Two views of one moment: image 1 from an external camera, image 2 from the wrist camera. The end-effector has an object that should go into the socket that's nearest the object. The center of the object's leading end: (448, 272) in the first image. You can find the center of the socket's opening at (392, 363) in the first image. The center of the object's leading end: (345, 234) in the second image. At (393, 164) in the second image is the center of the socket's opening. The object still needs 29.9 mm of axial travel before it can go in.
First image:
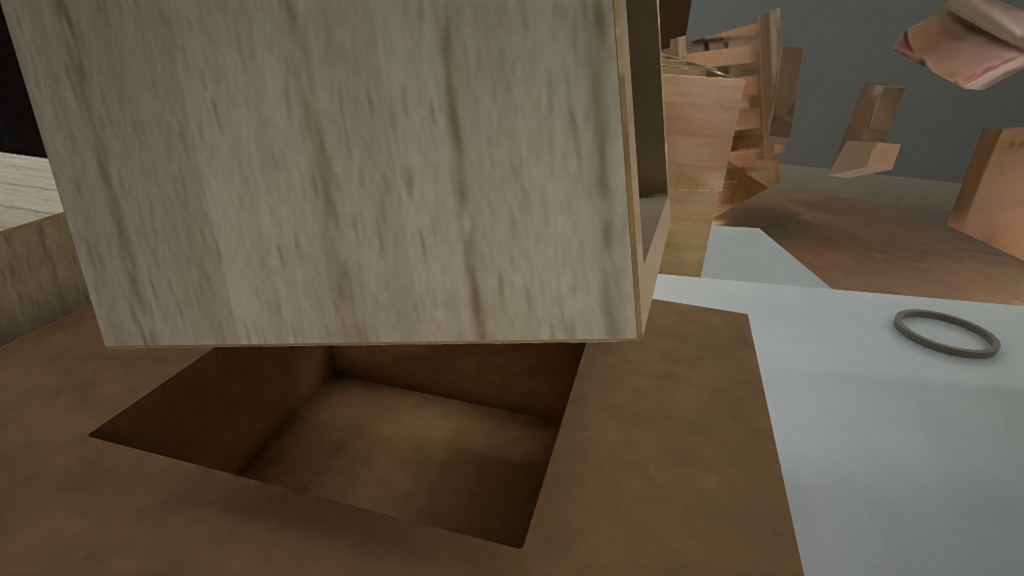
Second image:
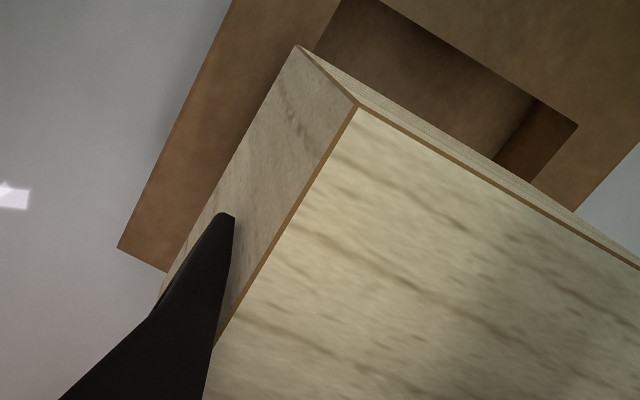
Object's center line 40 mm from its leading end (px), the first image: (416, 63)
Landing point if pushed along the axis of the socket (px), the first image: (446, 395)
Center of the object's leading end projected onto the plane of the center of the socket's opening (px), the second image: (349, 190)
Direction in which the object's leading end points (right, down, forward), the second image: [-0.14, -0.35, 0.93]
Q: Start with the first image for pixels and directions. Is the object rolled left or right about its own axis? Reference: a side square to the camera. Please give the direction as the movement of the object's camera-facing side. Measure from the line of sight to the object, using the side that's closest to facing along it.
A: Left
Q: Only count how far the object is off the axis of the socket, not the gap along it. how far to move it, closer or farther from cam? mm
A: farther, 13.9 mm
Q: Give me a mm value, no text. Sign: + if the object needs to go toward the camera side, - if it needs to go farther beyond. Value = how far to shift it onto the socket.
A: -13.9
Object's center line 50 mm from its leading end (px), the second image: (384, 322)
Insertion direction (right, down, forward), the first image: [-0.06, 0.91, 0.42]
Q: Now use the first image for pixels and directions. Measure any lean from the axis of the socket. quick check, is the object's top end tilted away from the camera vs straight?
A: yes
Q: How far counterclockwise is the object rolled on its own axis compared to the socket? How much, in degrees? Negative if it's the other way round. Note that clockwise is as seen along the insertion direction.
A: -1
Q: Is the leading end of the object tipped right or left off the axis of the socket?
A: Right
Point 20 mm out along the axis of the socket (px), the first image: (389, 288)
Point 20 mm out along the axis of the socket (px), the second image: (395, 190)
